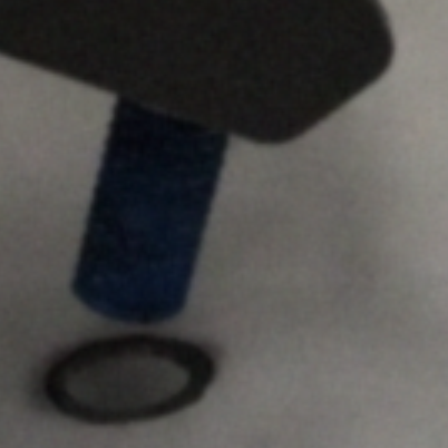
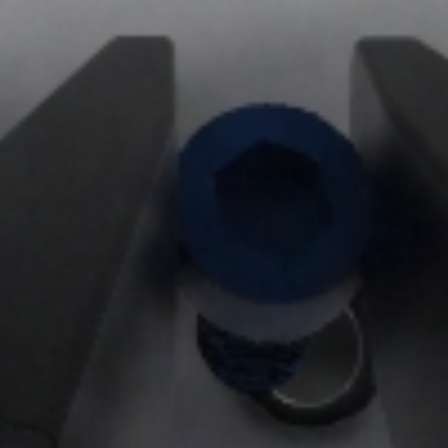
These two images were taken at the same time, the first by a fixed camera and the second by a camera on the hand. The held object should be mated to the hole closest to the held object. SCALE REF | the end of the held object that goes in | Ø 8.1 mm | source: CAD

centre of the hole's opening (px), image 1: (127, 377)
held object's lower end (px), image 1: (128, 293)
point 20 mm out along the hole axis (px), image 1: (101, 118)
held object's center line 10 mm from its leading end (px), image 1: (159, 173)
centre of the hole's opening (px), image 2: (306, 345)
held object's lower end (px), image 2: (250, 337)
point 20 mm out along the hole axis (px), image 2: (311, 347)
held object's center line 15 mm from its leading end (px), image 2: (261, 270)
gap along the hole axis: 0.44 cm
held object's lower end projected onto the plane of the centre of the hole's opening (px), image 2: (251, 337)
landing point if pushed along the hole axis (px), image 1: (133, 347)

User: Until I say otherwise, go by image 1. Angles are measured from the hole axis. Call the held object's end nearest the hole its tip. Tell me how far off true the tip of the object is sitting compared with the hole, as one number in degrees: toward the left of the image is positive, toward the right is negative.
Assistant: 16°

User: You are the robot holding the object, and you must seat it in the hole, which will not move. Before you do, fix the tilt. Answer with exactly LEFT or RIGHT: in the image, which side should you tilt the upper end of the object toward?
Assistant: LEFT

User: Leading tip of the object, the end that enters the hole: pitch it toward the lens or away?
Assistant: Toward the lens

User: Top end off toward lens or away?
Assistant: toward

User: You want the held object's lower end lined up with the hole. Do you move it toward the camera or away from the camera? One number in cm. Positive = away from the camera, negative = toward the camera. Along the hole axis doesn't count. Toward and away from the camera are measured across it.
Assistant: -0.41

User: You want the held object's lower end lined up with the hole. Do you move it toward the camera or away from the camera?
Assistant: toward
